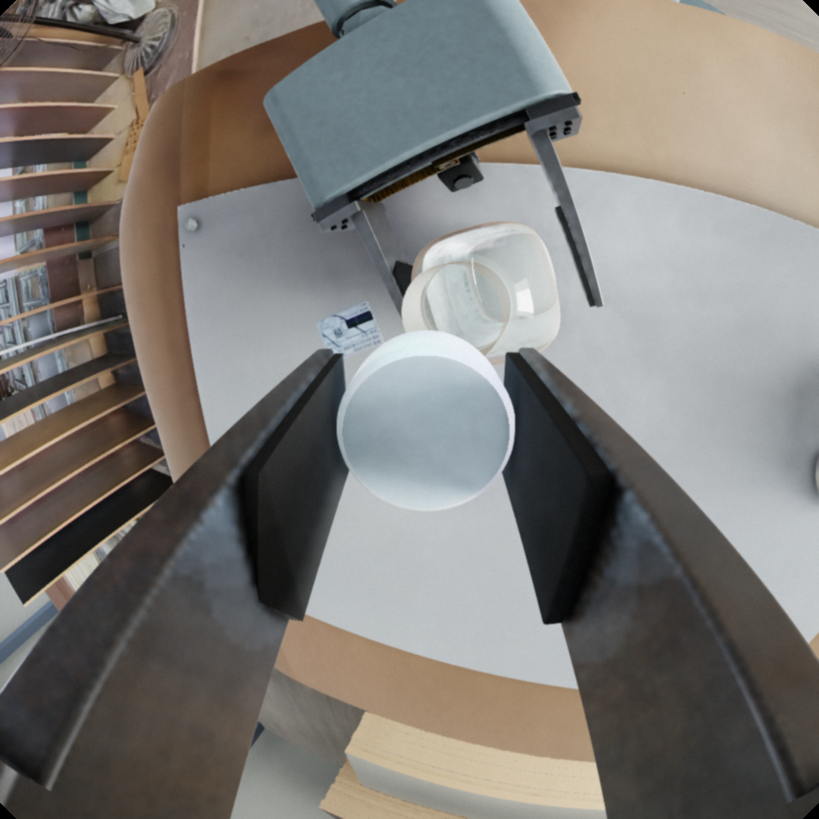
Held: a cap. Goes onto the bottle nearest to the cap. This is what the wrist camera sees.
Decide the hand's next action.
Tilt the cap's tail end 18° to the left and 4° toward the bottom of the picture, pivoting on its leading end. Move the cap 2.8 mm to the left and 16.6 mm toward the top of the picture. Then guide it straight on.
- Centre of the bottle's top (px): (450, 315)
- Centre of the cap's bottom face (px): (426, 404)
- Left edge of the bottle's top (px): (401, 312)
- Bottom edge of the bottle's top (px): (449, 365)
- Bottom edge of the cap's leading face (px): (425, 469)
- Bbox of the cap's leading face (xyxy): [352, 330, 500, 469]
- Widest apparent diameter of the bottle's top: 105 px
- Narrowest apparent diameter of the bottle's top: 97 px
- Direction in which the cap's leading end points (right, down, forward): [0.05, -0.35, 0.94]
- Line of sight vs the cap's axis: 20°
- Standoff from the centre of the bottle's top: 32.1 mm
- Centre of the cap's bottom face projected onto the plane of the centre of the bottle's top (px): (457, 367)
